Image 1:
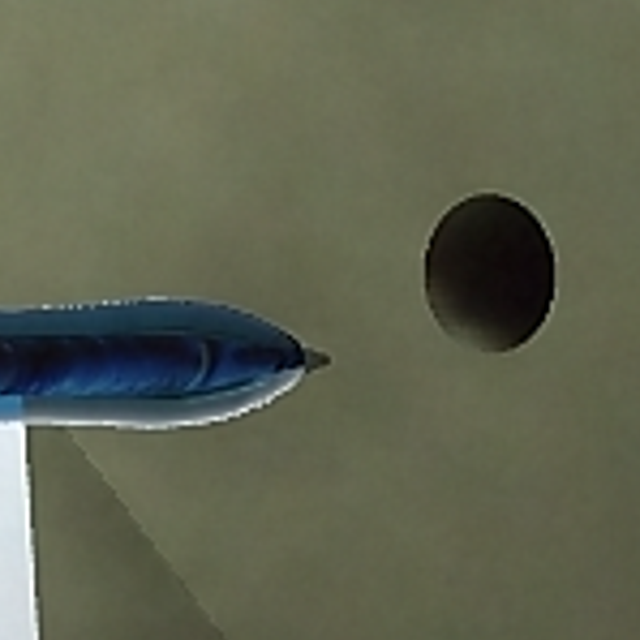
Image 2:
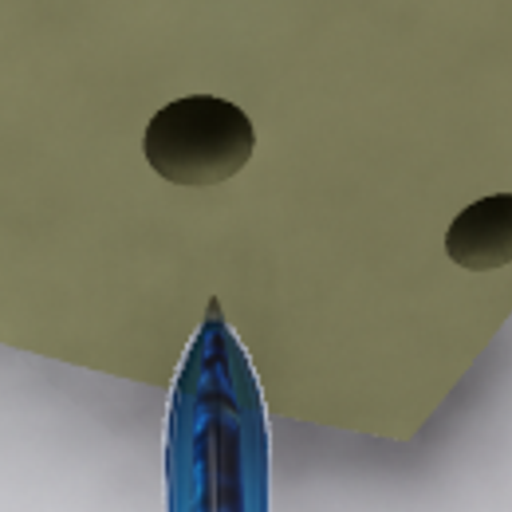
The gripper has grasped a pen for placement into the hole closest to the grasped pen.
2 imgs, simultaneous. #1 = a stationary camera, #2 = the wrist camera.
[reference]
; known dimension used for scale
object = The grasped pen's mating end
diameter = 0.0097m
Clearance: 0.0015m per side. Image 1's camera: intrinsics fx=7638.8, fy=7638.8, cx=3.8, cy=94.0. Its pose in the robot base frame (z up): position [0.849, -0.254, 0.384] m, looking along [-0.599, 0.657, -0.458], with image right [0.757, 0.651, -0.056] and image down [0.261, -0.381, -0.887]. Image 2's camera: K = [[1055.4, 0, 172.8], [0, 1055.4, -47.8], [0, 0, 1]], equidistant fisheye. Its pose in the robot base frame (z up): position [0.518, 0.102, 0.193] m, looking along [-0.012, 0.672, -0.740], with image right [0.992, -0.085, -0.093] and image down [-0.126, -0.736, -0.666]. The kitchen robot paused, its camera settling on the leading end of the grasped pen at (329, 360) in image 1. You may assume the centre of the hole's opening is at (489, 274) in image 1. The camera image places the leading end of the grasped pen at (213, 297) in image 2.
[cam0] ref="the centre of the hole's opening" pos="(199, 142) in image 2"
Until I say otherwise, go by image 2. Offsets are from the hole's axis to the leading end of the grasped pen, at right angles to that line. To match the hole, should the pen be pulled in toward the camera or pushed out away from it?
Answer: Pulled in
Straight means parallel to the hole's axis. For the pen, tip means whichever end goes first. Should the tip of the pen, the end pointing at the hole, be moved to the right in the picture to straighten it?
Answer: No
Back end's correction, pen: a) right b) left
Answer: a
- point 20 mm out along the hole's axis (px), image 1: (342, 277)
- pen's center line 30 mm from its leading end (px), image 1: (77, 365)
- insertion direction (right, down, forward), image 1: [0.62, 0.00, 0.78]
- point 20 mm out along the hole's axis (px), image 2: (211, 255)
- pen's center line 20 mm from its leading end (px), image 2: (216, 446)
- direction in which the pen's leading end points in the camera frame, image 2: [0.01, -0.42, 0.91]
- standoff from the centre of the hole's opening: 19 mm
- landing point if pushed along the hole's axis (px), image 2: (202, 189)
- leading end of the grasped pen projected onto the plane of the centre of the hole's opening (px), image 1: (467, 354)
